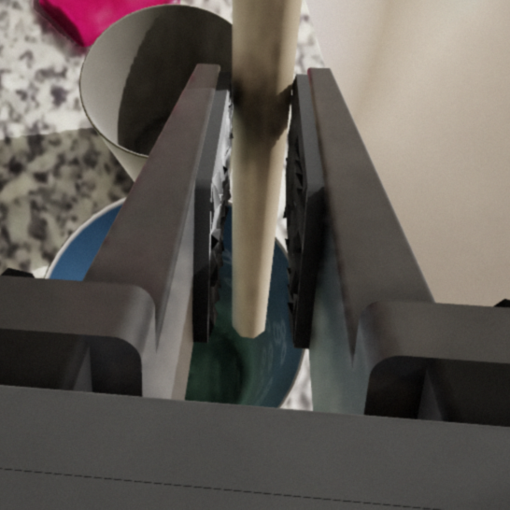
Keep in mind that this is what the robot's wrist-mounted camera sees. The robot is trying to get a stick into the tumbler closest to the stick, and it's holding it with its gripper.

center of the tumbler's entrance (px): (170, 316)
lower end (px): (249, 321)
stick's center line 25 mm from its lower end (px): (250, 291)
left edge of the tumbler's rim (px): (36, 317)
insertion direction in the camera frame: [0.05, 0.42, 0.91]
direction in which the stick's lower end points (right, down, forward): [0.05, 0.55, 0.83]
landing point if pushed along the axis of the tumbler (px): (248, 325)
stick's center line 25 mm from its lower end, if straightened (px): (251, 303)
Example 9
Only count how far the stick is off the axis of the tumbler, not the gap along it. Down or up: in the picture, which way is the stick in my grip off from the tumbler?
down
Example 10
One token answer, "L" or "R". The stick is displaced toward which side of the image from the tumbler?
R
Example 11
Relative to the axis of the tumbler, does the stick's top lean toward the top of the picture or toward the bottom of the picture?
up
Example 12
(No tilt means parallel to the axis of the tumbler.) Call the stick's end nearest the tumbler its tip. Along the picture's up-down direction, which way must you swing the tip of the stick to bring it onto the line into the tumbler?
Upward
